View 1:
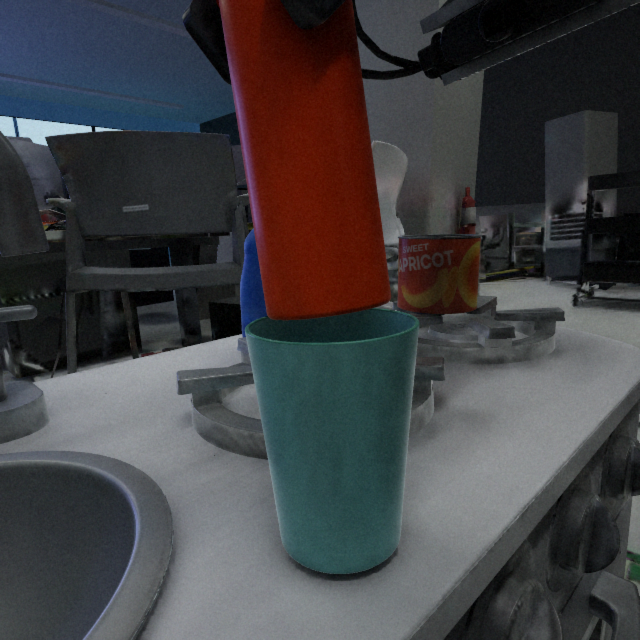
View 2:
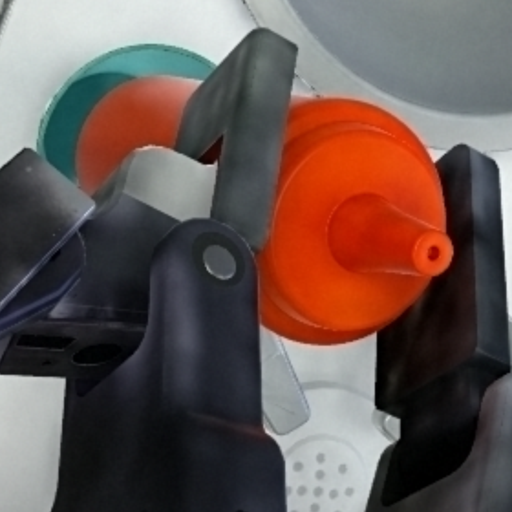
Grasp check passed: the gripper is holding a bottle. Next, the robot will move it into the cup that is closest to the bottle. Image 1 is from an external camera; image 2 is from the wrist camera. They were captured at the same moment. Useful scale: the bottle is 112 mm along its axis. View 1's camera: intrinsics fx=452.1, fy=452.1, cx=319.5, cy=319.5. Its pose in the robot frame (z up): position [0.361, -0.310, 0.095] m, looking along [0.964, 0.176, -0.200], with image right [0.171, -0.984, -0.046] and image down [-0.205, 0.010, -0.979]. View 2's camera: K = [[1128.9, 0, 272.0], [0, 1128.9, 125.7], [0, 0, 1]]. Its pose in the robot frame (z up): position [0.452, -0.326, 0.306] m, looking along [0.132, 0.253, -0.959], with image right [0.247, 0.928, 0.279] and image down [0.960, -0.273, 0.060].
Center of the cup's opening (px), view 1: (331, 322)
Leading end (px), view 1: (329, 309)
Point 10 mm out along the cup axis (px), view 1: (330, 287)
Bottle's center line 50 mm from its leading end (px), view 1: (303, 125)
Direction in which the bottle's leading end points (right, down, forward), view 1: [0.14, 0.98, 0.13]
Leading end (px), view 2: (156, 158)
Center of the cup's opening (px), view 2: (151, 158)
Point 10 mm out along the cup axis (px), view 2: (160, 162)
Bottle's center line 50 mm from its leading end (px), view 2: (244, 189)
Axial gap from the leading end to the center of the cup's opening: 3.7 mm
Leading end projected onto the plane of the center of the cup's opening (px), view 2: (153, 156)
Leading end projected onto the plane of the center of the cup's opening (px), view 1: (330, 322)
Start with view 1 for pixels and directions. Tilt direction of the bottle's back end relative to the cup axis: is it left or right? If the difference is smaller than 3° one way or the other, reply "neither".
Left
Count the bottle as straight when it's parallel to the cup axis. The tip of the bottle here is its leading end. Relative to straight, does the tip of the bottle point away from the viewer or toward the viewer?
toward
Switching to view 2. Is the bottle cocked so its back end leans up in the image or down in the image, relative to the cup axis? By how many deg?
Down, 1°
